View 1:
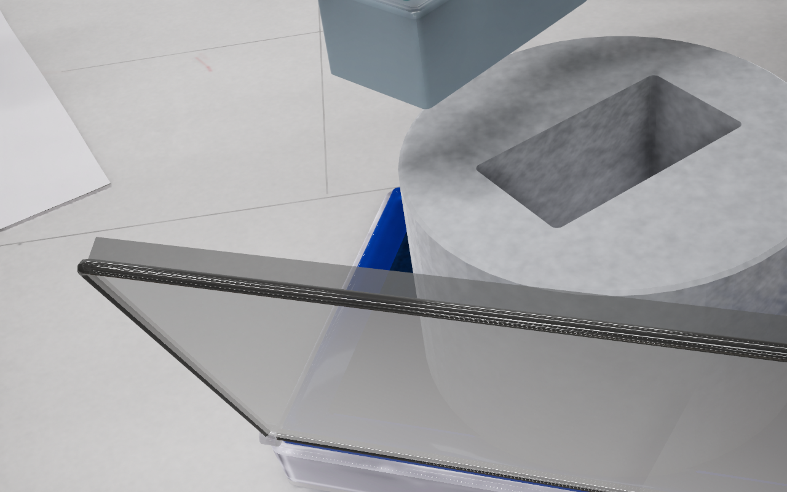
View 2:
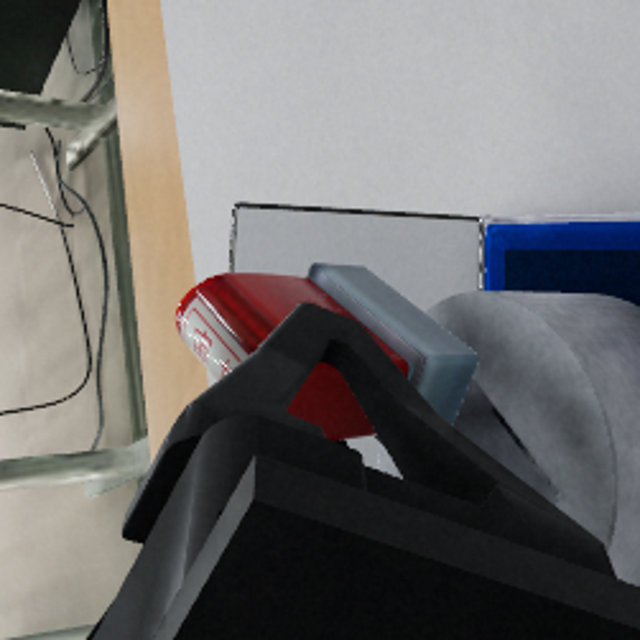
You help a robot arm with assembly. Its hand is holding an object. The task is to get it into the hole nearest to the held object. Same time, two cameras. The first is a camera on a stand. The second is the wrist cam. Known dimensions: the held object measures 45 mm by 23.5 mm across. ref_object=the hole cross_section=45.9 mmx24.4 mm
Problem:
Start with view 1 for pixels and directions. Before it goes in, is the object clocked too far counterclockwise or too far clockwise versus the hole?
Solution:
counterclockwise
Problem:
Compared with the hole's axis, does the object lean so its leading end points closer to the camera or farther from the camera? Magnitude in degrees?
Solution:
Closer, 3°
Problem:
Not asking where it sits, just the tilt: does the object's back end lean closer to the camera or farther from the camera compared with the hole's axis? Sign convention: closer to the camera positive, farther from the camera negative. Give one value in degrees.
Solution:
-3
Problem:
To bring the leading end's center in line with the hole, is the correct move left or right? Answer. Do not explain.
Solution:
Right
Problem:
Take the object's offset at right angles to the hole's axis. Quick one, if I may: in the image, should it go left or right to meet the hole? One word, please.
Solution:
right
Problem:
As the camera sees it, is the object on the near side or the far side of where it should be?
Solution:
the far side
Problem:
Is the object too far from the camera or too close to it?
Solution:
Too far from the camera, by 2.0 mm.
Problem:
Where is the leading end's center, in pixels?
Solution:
(462, 36)
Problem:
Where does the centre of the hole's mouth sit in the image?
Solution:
(608, 146)
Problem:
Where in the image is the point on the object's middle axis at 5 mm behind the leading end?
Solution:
(459, 11)
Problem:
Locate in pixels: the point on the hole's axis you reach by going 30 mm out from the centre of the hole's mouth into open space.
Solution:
(608, 5)
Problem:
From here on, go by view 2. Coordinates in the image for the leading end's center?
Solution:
(401, 350)
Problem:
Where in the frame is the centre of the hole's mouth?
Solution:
(480, 453)
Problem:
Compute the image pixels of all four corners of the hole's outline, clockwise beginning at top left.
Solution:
(453, 352), (562, 496), (510, 566), (411, 418)
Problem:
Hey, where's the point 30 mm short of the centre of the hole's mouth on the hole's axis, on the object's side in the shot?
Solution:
(392, 465)
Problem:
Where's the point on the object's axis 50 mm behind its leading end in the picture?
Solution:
(232, 353)
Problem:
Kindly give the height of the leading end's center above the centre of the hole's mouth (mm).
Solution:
24.8 mm
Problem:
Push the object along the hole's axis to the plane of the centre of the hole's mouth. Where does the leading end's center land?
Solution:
(470, 347)
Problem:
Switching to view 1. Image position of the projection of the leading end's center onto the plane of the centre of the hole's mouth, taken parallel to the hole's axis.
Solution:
(473, 147)
